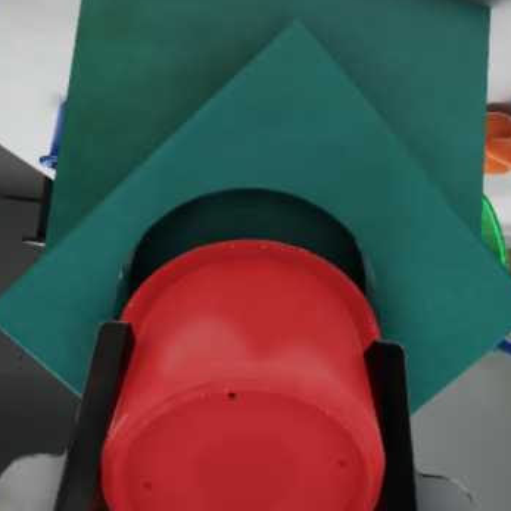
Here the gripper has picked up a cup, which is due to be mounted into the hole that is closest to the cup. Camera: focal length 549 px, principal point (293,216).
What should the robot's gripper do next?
Tilt the cup's rear end 9° nearer to the camera, pivoting on its leading end. Move the cup 8 mm nearer to the camera. Then slide it straight in.

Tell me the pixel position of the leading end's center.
(249,355)

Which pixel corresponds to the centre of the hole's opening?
(249,318)

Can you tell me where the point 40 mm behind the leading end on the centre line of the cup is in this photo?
(245,475)

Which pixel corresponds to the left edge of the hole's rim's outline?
(113,320)

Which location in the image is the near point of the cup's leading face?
(249,237)

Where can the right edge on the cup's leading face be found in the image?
(377,354)

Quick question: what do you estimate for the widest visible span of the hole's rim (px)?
267 px

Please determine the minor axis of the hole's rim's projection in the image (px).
246 px

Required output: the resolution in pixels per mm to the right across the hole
3.6

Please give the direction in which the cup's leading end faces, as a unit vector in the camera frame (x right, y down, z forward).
[-0.05, -0.37, 0.93]

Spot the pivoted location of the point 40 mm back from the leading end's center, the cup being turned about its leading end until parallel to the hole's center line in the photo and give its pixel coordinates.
(249,450)

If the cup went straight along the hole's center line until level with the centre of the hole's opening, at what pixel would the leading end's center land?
(249,344)
